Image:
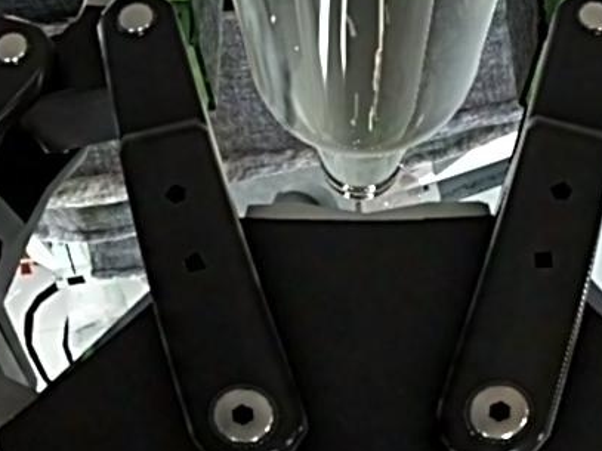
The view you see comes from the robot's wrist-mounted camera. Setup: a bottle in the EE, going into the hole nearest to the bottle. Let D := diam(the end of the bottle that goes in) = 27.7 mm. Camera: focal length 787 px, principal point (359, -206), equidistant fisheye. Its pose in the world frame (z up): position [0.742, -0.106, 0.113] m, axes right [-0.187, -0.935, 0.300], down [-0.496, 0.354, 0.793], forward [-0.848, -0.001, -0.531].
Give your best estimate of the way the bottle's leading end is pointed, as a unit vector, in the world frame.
[-0.95, 0.25, 0.17]
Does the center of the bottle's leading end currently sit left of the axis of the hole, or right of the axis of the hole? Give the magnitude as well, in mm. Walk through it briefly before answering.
Leading end at (361, 165), hole at (305, 214)
Gap along the axis ≈ 129.7 mm
Pushed straight in, it lands at (296, 213)
Its miss has a component of 8.8 px left
Scale that way ≈ 2.07 px/mm
Offset = 8.8 / 2.07 = 4.3 mm
=> 4.3 mm left
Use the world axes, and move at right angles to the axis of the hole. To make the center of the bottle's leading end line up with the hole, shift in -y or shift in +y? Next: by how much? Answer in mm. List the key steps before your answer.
Move right ≈ 4.3 mm, along [-0.41, -0.86, 0.31]
Move down in the image ≈ 0.0 mm, along [0.13, 0.28, 0.95]
y: 4.3 × -0.86 + 0.0 × 0.28 = -3.7 mm
=> 3.7 mm -y
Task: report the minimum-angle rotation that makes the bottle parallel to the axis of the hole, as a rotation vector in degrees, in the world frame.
[-4, -9, -11]
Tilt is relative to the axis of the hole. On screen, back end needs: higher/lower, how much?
Lower, 6°
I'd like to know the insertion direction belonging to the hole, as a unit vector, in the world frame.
[-0.90, 0.43, 0.00]
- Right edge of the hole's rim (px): (339, 215)
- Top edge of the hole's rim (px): (306, 180)
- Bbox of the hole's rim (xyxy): [270, 180, 339, 247]
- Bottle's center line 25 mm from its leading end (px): (361, 142)
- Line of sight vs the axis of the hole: 12°
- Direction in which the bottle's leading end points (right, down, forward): [0.00, 0.70, 0.72]
